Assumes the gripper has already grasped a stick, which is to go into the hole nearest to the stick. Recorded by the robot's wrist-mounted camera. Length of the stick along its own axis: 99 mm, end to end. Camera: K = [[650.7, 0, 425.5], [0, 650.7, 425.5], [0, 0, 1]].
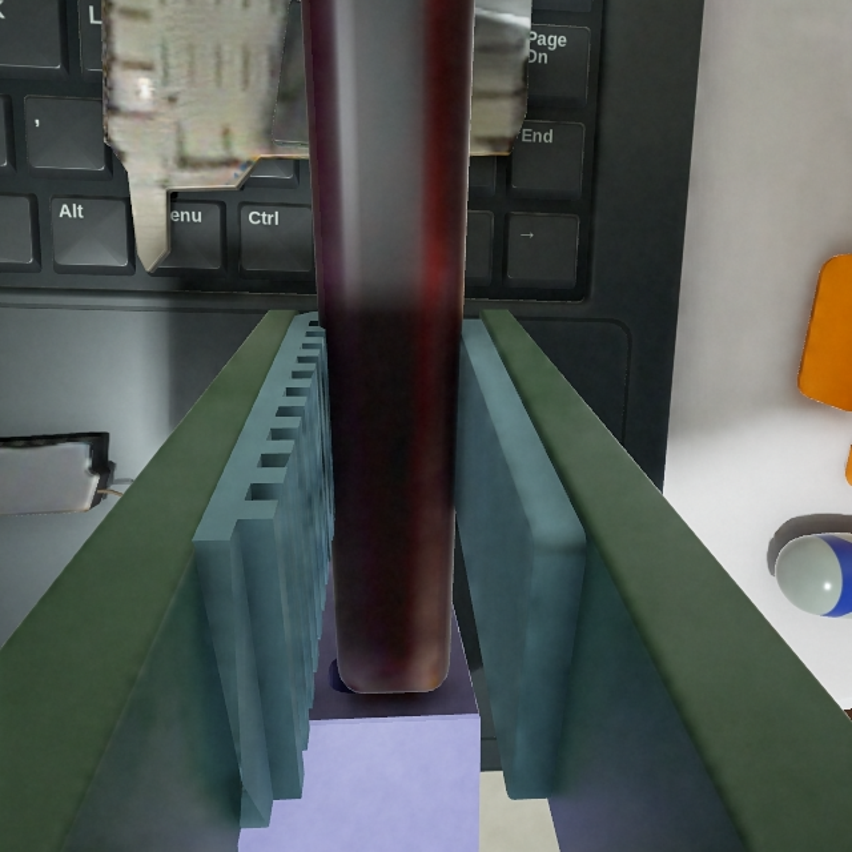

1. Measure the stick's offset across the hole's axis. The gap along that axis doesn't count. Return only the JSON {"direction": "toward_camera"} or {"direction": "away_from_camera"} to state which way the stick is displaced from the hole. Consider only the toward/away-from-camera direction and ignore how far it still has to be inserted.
{"direction": "toward_camera"}

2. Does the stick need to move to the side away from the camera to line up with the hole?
Yes

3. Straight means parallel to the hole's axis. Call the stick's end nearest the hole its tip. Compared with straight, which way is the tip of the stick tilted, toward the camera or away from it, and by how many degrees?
Away from the camera, 15°

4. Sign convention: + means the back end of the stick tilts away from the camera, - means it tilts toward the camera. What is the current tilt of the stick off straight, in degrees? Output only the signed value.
-15

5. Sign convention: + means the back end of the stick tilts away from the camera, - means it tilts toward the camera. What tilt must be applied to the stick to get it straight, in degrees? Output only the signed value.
+15

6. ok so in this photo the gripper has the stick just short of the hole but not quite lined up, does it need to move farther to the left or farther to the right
farther to the left
